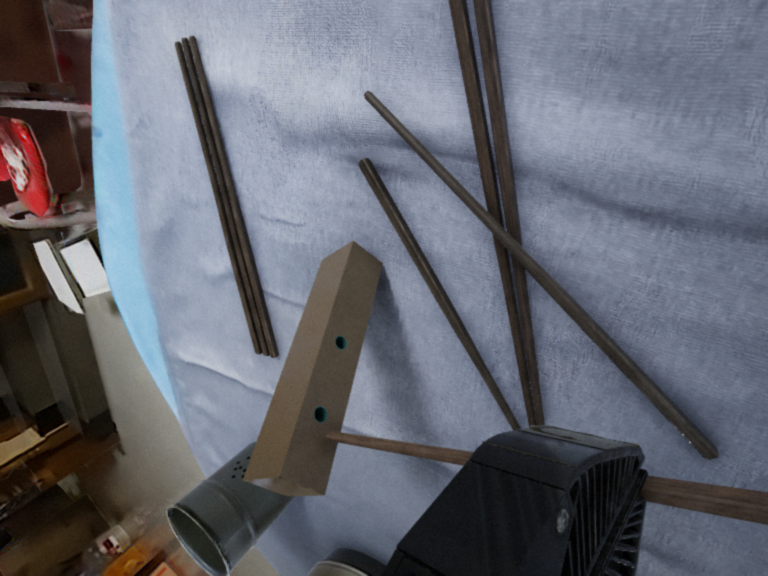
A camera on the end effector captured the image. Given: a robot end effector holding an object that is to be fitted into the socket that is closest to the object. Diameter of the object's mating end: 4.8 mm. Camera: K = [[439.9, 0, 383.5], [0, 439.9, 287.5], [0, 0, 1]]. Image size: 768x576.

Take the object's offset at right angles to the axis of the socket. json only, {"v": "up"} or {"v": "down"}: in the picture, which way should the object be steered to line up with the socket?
{"v": "up"}

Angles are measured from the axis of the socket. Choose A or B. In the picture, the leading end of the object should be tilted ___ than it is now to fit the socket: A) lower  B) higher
A

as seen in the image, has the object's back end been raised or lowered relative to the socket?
it's been lowered.

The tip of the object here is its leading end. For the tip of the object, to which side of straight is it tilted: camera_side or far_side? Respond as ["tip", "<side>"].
["tip", "camera_side"]

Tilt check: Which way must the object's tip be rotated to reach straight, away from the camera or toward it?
The tip must be rotated 5° away from the camera.

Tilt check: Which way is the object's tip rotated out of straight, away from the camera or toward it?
The tip is rotated 5° toward the camera.
